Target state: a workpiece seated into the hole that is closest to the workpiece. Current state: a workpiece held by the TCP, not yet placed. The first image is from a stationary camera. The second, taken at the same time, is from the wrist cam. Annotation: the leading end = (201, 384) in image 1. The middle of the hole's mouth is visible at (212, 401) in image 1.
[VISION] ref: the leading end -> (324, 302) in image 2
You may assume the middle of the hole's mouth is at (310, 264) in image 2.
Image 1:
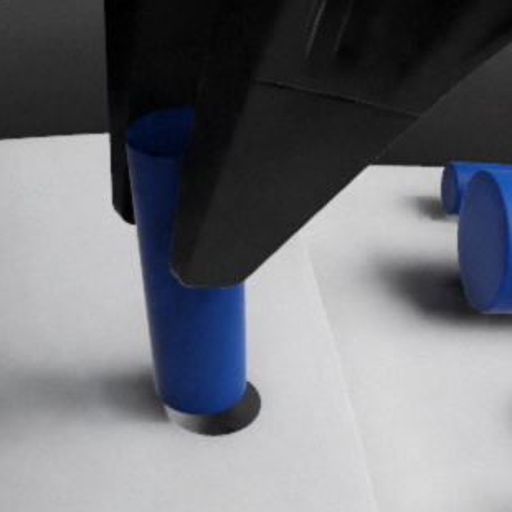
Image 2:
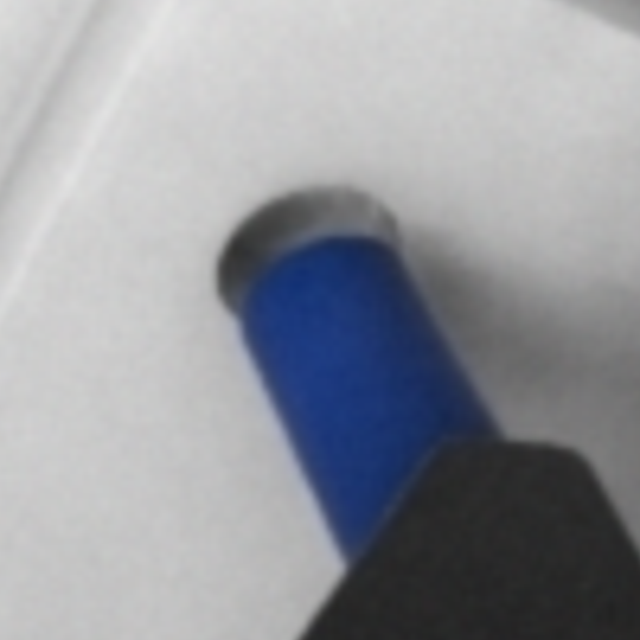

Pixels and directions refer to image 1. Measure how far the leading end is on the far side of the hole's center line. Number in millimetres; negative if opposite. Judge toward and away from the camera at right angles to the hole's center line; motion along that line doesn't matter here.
1.9
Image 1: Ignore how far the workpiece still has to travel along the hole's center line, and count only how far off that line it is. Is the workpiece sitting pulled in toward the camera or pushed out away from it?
Pushed out away from the camera, 1.9 mm.
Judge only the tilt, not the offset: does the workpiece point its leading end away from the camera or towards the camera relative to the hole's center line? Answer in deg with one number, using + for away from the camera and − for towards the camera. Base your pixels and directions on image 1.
3
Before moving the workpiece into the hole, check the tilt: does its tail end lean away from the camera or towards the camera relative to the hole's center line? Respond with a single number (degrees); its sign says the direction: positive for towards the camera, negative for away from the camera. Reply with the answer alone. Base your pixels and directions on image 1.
3
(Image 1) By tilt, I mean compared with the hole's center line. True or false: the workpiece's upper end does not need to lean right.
false
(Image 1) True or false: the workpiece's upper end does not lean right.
true
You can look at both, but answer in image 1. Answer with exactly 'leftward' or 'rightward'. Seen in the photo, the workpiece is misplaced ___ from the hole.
leftward
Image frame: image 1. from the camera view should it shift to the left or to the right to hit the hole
to the right
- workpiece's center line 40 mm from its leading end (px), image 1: (186, 184)
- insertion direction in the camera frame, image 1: [0.05, 0.74, 0.67]
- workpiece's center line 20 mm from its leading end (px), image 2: (406, 461)
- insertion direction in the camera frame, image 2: [-0.31, -0.70, 0.65]
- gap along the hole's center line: 2.3 mm
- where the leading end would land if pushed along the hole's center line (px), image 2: (318, 286)
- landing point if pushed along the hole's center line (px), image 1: (200, 393)
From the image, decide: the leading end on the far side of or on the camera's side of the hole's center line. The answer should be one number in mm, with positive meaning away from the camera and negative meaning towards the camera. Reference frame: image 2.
2.8
